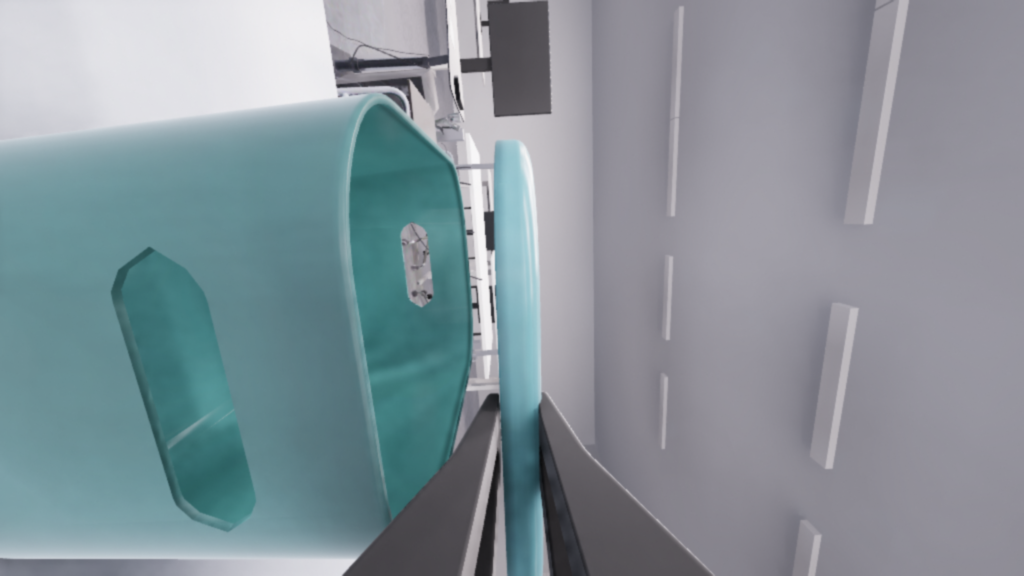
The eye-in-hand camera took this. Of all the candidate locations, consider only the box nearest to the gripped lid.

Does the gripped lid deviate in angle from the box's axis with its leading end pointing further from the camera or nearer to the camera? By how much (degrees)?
1° further
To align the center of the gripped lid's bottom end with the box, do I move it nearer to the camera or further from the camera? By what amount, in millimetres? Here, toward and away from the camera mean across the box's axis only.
Hard to tell from this view: probably between 14 mm nearer and 1 mm further. I'd look again from closer, or from another side.
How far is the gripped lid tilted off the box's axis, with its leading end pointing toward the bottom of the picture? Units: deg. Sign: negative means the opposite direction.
-2
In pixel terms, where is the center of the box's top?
(447, 290)
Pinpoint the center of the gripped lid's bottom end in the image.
(507, 315)
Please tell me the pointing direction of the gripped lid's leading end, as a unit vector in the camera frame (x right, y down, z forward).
[-1.00, 0.03, 0.00]
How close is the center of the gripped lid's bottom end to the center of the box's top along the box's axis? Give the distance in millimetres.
34 mm
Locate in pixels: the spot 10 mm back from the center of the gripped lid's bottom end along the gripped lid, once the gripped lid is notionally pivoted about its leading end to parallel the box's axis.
(523, 314)
